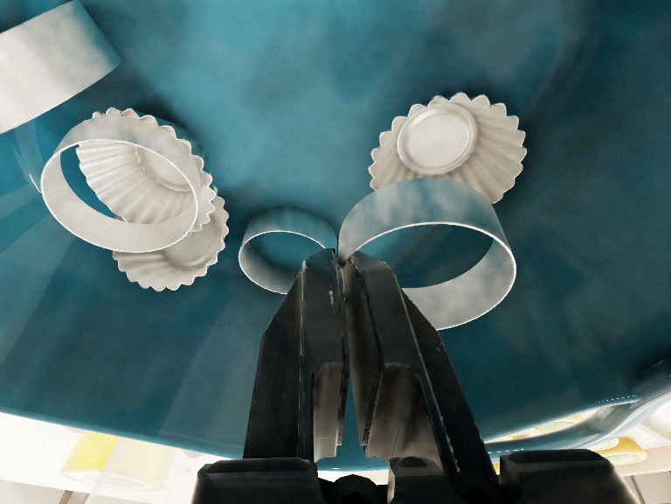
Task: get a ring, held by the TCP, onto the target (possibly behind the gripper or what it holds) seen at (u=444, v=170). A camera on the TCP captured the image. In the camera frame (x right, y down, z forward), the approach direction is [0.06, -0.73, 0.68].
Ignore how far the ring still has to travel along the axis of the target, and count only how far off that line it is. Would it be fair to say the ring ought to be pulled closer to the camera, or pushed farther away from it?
pulled
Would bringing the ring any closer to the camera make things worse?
No
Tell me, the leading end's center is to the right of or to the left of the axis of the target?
Left
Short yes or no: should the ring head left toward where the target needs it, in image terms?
No
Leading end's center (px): [415, 241]
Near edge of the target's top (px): [433, 96]
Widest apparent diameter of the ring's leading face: 160 px
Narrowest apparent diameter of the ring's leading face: 110 px
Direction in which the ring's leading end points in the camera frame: [0.04, -0.73, 0.69]
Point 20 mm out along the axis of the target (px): [454, 206]
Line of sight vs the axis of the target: 36°
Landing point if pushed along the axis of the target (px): [407, 181]
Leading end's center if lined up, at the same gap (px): [461, 230]
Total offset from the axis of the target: 13.4 mm
